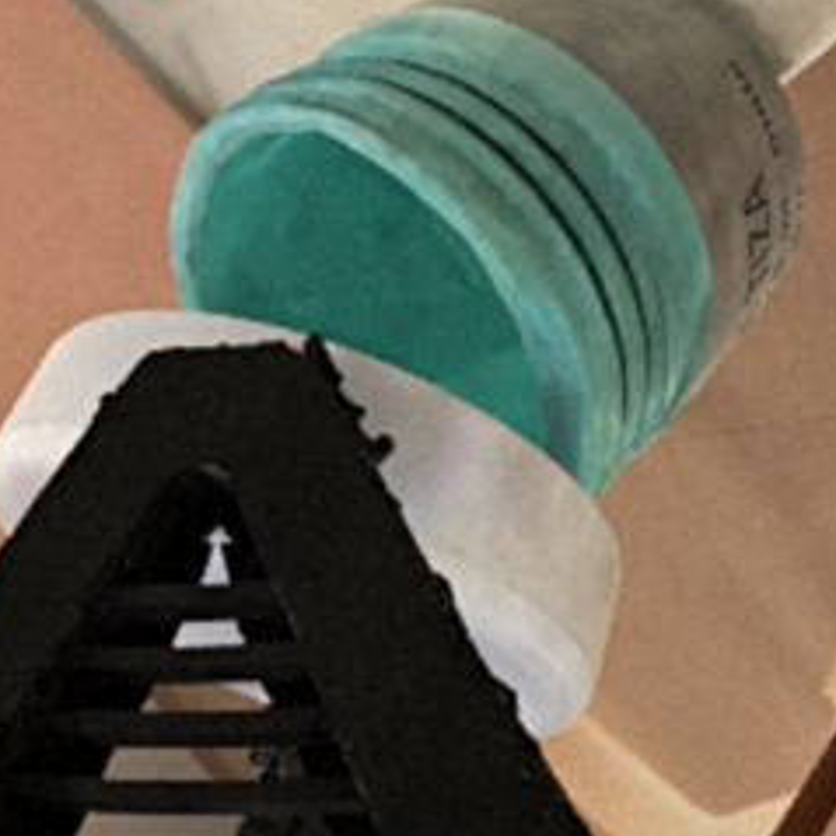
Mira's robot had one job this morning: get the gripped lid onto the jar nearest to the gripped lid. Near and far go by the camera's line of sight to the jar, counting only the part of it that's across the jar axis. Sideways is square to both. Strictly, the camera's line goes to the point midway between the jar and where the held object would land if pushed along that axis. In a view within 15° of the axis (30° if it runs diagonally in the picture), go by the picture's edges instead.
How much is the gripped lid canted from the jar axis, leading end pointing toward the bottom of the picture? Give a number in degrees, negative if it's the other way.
-25
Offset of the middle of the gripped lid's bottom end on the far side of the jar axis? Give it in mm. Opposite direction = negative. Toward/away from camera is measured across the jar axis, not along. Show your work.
Leading end at (318, 505), jar at (346, 356)
Gap along the axis ≈ 16.5 mm
Pushed straight on, it lands at (409, 428)
Its miss has a component of 2.7 px to the near side
Scale that way ≈ 4.61 px/mm
Offset = 2.7 / 4.61 = 0.6 mm
=> -0.6
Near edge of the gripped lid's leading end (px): (472, 403)
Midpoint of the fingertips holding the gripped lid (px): (309, 531)
